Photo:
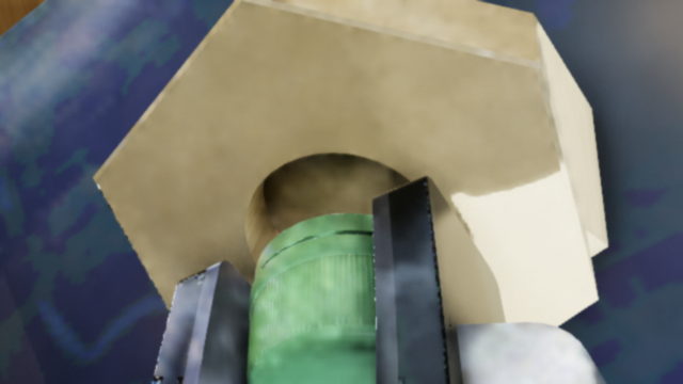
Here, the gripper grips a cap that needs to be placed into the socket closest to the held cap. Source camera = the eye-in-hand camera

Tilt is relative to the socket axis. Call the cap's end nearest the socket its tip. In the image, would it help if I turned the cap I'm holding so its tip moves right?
Yes
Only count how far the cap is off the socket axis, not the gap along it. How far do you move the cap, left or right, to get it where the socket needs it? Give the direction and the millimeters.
1.9 mm left
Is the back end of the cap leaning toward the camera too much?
No
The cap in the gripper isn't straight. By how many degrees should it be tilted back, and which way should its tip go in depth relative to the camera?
9°, tip away from the camera
